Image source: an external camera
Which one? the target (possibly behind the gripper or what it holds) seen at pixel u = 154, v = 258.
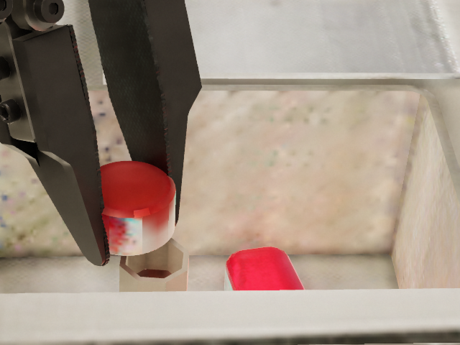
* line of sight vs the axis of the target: 48.3 degrees

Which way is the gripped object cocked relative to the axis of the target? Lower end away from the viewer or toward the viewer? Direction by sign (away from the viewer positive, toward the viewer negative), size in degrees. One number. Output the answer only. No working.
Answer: -3.2
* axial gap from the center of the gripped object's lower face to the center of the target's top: 8 mm
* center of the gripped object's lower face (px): (127, 228)

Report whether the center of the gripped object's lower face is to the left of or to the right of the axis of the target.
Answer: left

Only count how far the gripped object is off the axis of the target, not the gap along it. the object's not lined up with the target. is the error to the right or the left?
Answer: to the left
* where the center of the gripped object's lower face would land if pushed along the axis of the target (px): (127, 253)

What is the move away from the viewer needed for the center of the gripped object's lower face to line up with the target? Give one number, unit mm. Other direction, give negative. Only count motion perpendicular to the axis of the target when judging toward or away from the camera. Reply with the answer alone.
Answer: -2
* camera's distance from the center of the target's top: 35.4 cm
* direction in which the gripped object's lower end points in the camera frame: [-0.03, 0.82, 0.57]
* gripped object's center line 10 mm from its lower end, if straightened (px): (128, 196)
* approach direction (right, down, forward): [-0.05, 0.78, 0.62]
